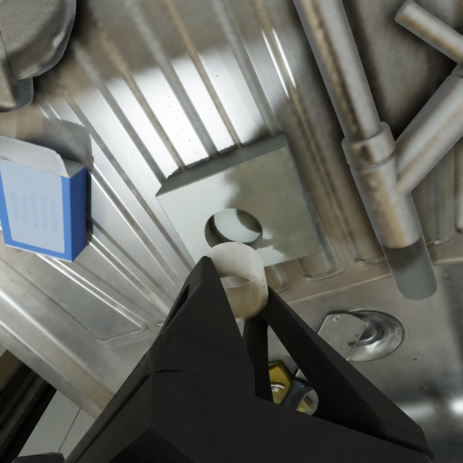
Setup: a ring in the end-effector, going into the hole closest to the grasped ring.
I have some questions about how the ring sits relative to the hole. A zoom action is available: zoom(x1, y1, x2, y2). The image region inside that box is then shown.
zoom(170, 190, 320, 340)
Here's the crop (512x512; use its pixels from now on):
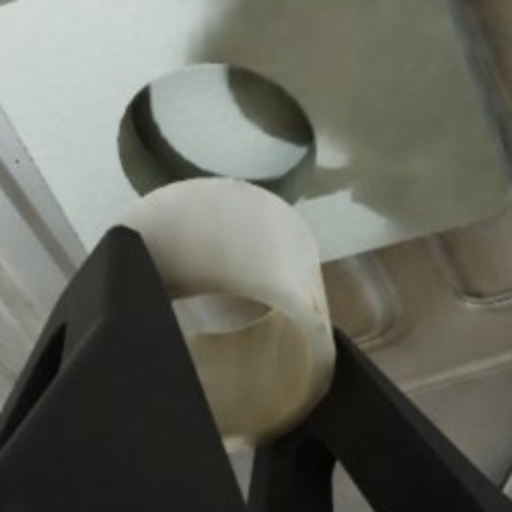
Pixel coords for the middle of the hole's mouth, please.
[216, 151]
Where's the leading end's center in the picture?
[209, 264]
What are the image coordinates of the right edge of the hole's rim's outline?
[315, 169]
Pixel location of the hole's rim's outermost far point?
[202, 230]
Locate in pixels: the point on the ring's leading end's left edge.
[100, 254]
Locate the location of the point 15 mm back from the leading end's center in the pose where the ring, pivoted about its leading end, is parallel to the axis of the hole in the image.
[196, 340]
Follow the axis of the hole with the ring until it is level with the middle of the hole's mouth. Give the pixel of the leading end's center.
[227, 153]
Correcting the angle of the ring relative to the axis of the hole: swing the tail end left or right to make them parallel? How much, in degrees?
8 deg left
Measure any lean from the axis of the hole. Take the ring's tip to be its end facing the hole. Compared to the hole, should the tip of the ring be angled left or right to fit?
Right.
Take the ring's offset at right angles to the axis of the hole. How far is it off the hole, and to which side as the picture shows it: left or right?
2 mm to the right
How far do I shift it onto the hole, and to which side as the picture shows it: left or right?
2 mm to the left
